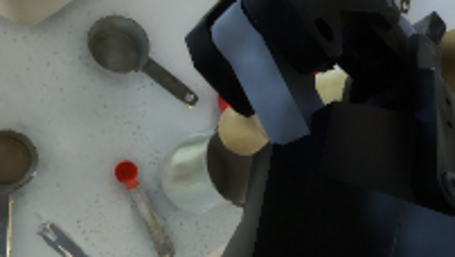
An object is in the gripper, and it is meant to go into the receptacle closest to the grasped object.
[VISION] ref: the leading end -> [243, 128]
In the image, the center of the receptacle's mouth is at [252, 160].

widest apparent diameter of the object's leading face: 52 px
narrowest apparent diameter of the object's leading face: 48 px
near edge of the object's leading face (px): [219, 136]
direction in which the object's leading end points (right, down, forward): [-0.37, 0.08, 0.93]
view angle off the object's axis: 19.6°
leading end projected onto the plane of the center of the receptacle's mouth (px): [241, 129]
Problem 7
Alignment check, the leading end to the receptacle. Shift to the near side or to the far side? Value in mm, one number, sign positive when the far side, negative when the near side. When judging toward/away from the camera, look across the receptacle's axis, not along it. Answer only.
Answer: 0.1
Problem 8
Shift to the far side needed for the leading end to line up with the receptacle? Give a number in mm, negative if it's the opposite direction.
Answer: 0.1
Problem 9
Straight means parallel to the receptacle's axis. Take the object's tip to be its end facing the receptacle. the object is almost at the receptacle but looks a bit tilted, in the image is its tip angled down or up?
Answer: its tip is angled up.
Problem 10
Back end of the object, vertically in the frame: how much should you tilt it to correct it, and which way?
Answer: 2.8°, up
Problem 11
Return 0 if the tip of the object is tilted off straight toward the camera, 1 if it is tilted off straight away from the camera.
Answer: 1
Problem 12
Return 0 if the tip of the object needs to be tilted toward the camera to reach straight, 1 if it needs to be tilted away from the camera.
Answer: 0
